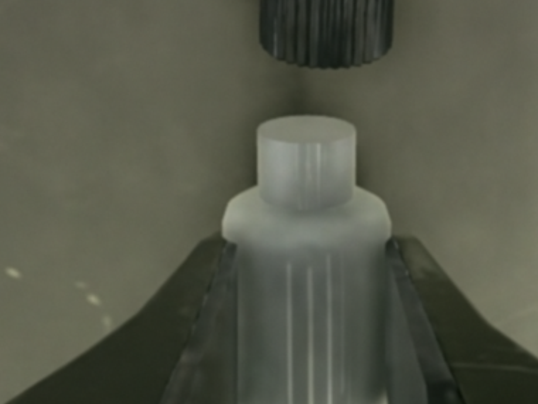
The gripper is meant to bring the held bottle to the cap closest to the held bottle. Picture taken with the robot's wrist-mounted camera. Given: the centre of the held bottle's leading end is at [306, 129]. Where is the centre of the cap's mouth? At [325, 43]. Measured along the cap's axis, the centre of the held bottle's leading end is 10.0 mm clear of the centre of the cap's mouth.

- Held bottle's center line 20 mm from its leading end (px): [306, 281]
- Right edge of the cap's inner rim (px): [380, 45]
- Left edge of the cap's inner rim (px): [270, 42]
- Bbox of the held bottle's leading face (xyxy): [257, 115, 355, 143]
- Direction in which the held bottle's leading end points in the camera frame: [-0.01, -0.95, -0.32]
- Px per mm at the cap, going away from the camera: 3.5
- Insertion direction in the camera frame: [0.00, -0.86, -0.51]
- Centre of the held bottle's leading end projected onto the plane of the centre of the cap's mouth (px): [308, 53]
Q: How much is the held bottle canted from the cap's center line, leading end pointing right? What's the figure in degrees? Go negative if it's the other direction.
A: -1
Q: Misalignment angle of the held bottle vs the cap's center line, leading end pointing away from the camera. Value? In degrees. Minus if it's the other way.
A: 12
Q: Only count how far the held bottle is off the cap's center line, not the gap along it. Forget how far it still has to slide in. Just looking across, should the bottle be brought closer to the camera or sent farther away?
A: farther away
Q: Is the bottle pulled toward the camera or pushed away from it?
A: pulled
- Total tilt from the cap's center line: 12°
